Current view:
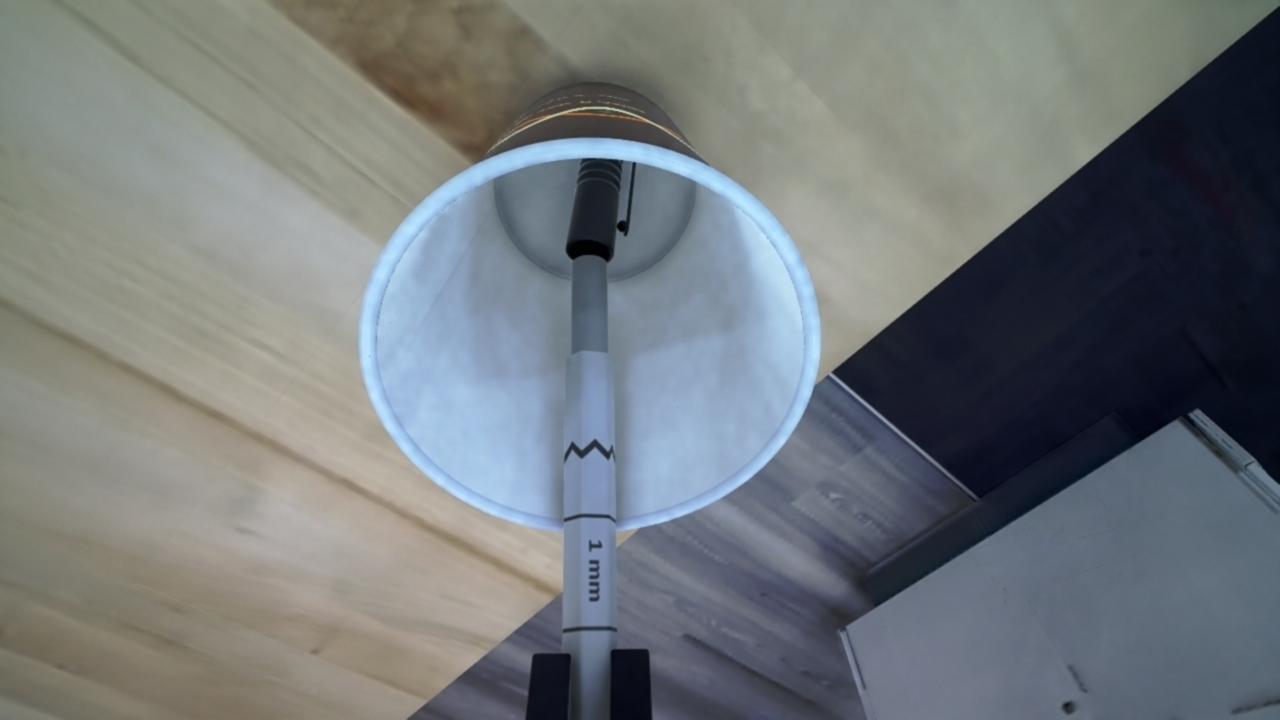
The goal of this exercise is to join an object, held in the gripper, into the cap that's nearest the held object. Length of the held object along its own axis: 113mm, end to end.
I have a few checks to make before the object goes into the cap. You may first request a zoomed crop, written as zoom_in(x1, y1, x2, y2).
zoom_in(510, 200, 690, 380)
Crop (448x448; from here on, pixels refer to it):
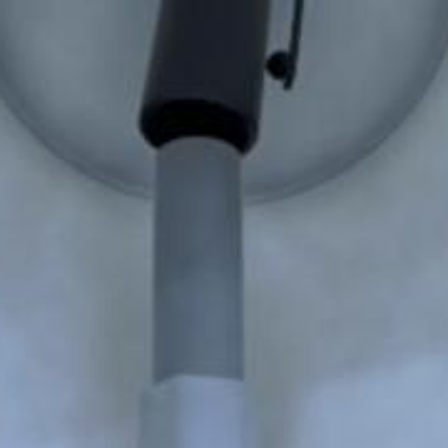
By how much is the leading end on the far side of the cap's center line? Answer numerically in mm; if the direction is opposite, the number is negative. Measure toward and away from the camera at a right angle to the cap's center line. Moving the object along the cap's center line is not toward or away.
1
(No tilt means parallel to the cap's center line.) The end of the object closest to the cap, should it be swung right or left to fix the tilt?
It should be swung right.
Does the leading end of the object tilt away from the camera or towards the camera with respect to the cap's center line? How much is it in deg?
Away, 1°
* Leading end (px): x=197, y=161
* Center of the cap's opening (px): x=198, y=132
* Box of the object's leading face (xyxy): [153, 136, 241, 185]
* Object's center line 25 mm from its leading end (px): x=198, y=382
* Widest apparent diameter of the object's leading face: 88 px
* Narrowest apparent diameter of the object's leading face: 48 px
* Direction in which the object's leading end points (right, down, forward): [-0.03, -0.90, 0.43]
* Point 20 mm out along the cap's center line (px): x=174, y=304
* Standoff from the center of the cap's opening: 3 mm
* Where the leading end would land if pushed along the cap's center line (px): x=201, y=135
